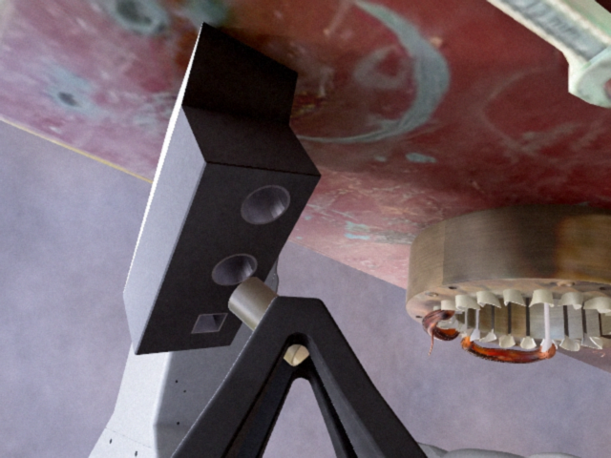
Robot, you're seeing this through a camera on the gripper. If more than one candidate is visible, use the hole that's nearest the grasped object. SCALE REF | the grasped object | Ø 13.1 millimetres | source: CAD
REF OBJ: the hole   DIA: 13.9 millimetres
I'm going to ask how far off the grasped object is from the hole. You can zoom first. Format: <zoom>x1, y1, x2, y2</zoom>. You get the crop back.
<zoom>180, 230, 300, 350</zoom>
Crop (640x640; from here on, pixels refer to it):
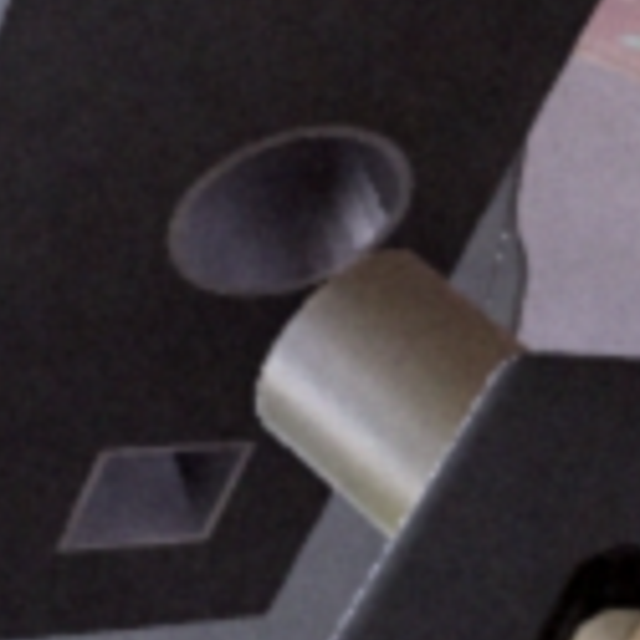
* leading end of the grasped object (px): (339, 338)
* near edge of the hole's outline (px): (266, 147)
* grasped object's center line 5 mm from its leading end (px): (398, 388)
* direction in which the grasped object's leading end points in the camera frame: [-0.73, -0.53, 0.42]
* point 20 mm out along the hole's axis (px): (394, 468)
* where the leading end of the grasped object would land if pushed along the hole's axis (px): (282, 194)

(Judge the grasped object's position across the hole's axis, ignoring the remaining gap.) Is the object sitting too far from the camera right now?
No

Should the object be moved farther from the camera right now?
Yes

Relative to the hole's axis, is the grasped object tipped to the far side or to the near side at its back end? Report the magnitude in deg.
6.1 degrees to the far side

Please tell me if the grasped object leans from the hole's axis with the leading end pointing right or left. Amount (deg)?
24.2 degrees left

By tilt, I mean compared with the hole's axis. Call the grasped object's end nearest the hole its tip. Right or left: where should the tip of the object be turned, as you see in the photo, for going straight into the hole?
right
